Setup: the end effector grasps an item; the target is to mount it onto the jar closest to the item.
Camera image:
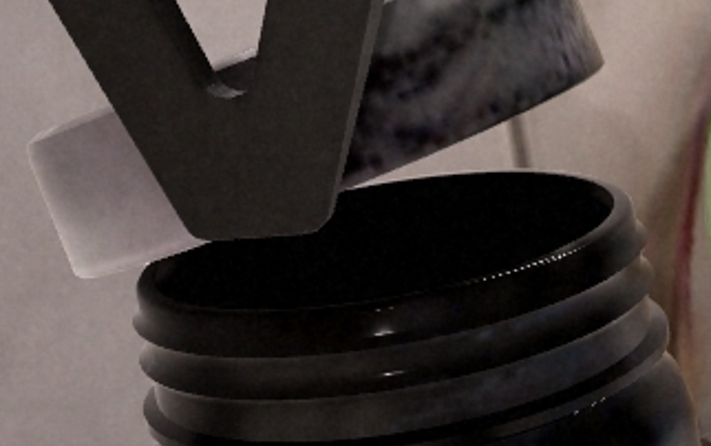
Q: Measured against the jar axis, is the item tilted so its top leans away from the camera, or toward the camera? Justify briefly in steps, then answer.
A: If it were straight, the item would be seen about 78° from end-on
It's seen about 86° from end-on
Its top leans 86 - 78 = 8° away from the camera, so its lower end points toward the camera
=> away
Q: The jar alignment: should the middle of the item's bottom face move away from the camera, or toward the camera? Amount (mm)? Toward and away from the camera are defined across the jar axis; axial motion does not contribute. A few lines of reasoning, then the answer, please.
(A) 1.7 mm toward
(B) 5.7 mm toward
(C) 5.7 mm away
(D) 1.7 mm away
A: Lower end at (341, 169), jar at (382, 235)
Gap along the axis ≈ 8.0 mm
Pushed straight on, it lands at (353, 237)
Its miss has a component of 3.6 px away from the camera
Scale that way ≈ 2.08 px/mm
Offset = 3.6 / 2.08 = 1.7 mm
=> A
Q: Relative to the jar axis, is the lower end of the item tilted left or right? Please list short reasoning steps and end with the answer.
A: Lower end at (341, 169)
10 mm back along its center line: (309, 88)
If it were straight, that would be at (326, 84)
The difference has a component of 18.1 px left
At about 8.82 px/mm, that's 18.1 / 8.82 = 2.1 mm
Its top leans asin(2.1 / 10) = 12° that way, so its lower end points right
=> right
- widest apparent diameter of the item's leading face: 571 px
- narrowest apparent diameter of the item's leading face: 38 px
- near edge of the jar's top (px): (395, 301)
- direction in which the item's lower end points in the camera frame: [0.37, 0.93, 0.02]
